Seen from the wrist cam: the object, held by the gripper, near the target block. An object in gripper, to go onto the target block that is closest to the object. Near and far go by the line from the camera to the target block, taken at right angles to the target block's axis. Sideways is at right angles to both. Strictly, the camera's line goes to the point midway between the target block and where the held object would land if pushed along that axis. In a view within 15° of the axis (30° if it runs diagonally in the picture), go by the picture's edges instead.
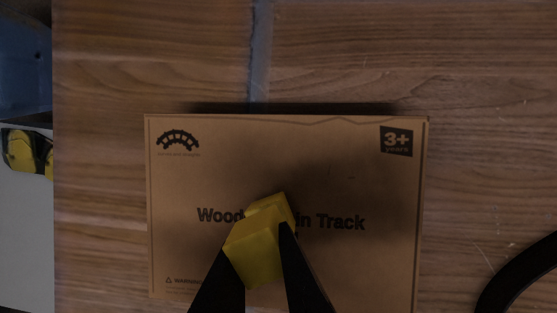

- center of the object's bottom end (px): [266, 232]
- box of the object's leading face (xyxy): [235, 203, 297, 258]
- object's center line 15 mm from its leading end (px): [261, 247]
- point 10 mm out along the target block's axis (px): [266, 230]
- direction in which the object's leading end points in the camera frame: [0.11, -0.24, 0.96]
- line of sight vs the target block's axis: 21 deg
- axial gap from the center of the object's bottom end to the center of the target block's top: 0.0227 m
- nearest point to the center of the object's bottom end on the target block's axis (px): [263, 238]
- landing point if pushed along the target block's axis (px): [271, 218]
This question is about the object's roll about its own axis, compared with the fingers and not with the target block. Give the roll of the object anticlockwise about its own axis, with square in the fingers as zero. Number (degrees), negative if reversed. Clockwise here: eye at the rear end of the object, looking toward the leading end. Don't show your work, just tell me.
6
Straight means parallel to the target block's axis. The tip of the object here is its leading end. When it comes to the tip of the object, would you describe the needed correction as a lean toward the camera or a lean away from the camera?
Away
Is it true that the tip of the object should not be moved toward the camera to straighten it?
Yes
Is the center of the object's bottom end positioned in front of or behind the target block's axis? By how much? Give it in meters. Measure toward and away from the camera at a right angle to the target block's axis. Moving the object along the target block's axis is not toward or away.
in front, 0.0042 m
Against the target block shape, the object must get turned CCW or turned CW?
CW
